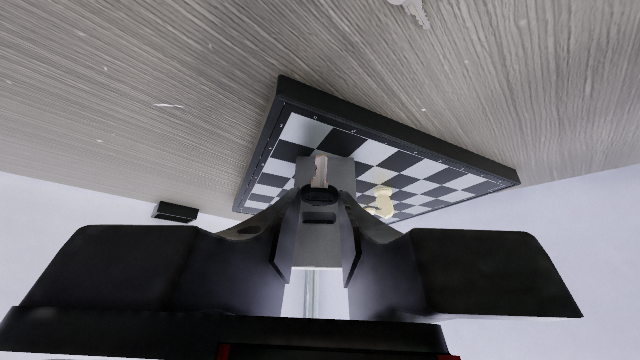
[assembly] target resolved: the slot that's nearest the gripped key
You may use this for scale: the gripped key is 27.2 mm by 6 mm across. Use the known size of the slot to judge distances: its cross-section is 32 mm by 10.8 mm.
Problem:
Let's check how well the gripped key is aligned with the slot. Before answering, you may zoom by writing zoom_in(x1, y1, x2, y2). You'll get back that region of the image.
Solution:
zoom_in(260, 130, 360, 230)
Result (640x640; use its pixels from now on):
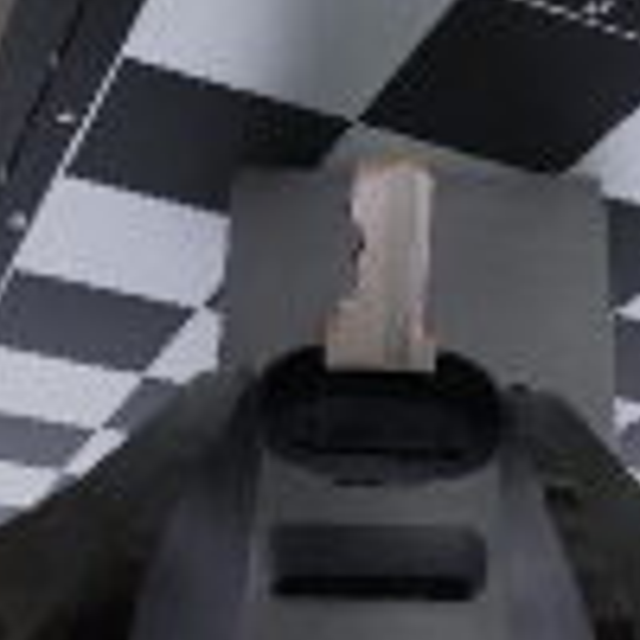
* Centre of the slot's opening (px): (372, 560)
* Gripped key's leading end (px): (378, 466)
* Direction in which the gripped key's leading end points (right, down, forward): [-0.01, 0.46, 0.89]
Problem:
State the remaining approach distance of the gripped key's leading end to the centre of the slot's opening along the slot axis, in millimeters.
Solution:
Hard to tell at this size: roughly 19 to 39 mm. A closer look would settle it.
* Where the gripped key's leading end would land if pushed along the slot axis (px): (376, 547)
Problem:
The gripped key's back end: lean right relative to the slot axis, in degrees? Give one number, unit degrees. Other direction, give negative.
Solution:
0.0
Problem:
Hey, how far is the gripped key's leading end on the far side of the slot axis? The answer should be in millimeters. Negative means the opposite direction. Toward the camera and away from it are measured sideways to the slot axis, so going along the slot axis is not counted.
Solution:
+1.9
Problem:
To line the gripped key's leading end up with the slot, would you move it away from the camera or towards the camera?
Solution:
Towards
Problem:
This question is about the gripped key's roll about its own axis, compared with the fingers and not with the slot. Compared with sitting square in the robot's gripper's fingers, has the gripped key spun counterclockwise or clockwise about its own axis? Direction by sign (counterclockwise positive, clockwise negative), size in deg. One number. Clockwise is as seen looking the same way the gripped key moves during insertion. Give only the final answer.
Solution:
-1.8
